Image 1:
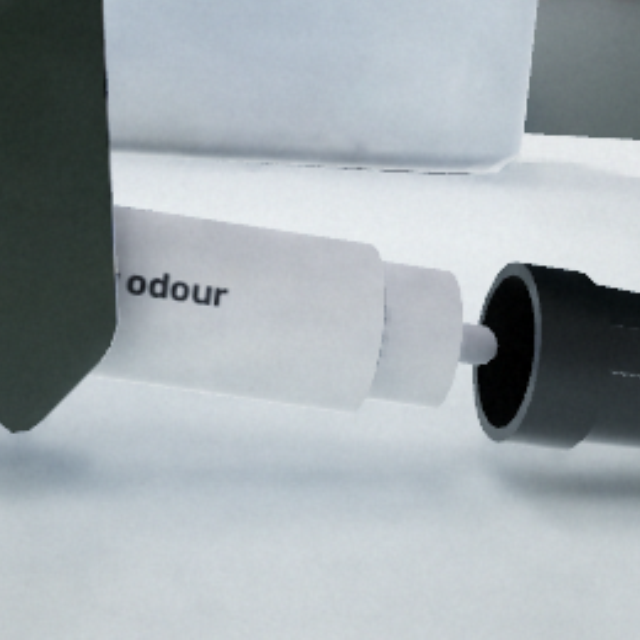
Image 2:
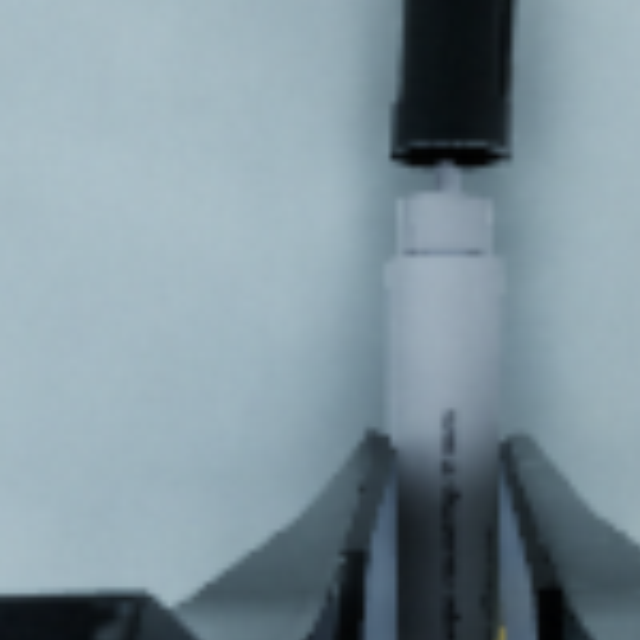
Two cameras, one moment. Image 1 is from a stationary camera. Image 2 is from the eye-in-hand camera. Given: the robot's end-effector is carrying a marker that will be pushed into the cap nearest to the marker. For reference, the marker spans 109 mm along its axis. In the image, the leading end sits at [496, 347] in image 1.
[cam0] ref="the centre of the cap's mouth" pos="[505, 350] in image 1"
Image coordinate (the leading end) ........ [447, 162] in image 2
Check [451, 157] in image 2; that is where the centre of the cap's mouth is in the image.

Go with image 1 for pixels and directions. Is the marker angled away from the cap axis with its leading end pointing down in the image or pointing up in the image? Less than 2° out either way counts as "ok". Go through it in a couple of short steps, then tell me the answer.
Leading end at [496, 347]
30 mm back along its center line: [178, 300]
If it were straight, that would be at [177, 299]
The difference has a component of 0.8 px down in the image
At about 11.15 px/mm, that's 0.8 / 11.15 = 0.1 mm
Its back end leans asin(0.1 / 30) = 0° that way
Final answer: ok
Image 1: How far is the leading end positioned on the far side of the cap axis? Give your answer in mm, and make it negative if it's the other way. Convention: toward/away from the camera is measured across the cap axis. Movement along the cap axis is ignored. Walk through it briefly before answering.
Image 1: leading end at [496, 347], cap at [505, 350]
Image 2: leading end at [447, 162], cap at [451, 157]
Let g be the gap along the axis, d the offset away from image 1's camera, and s the offset downward in image 1
s ≈ -0.2 mm
In image 1 it looks 0.8 mm out along the axis: 0.94 g + 0.35 d = 0.8
In image 2 it looks -0.5 mm across the axis (right is positive): -1.0 d = -0.5
Solving: g = 0.7 mm, d = 0.5 mm
Final answer: 0.5
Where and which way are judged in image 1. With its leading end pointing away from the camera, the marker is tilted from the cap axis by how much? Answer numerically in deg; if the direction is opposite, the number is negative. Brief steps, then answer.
Leading end at [496, 347]
30 mm back along its center line: [178, 300]
If it were straight, that would be at [177, 299]
The difference has a component of 0.6 px toward the camera
At about 1.5 px/mm, that's 0.6 / 1.5 = 0.4 mm
Its back end leans asin(0.4 / 30) = 1° that way, so its leading end points away from the camera
Final answer: 1
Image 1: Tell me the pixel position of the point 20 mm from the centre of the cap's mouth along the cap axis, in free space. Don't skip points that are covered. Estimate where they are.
[293, 319]
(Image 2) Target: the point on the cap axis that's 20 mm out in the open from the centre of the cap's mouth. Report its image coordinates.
[449, 309]
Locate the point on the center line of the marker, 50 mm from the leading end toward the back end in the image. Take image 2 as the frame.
[447, 530]
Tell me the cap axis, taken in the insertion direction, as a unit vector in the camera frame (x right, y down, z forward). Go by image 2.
[0.01, -0.99, -0.14]
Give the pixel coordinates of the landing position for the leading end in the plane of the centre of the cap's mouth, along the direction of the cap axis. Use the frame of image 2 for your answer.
[447, 157]
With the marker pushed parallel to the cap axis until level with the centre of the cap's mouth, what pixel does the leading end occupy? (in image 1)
[503, 348]
